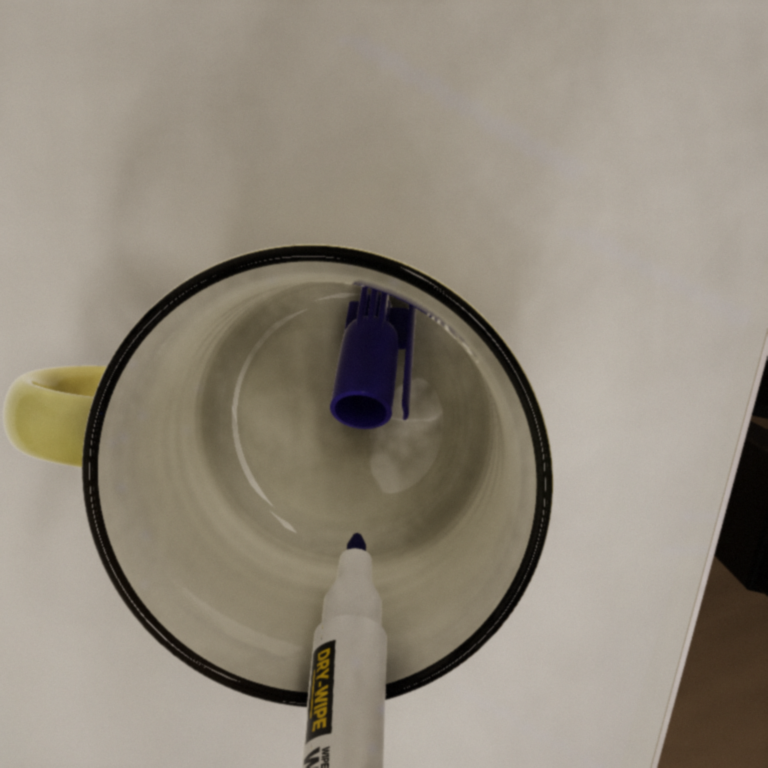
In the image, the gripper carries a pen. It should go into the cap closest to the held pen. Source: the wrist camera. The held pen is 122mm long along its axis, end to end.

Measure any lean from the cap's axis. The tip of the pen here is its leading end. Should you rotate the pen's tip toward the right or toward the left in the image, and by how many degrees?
Toward the right, 2.7°
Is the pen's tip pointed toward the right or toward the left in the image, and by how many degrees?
Toward the left, 2.7°
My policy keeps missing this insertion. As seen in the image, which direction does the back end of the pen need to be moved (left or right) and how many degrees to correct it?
Left, 2.7 degrees
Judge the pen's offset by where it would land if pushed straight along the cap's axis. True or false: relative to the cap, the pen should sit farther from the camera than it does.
False
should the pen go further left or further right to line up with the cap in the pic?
further left
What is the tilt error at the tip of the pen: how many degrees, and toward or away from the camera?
13.8° away from the camera
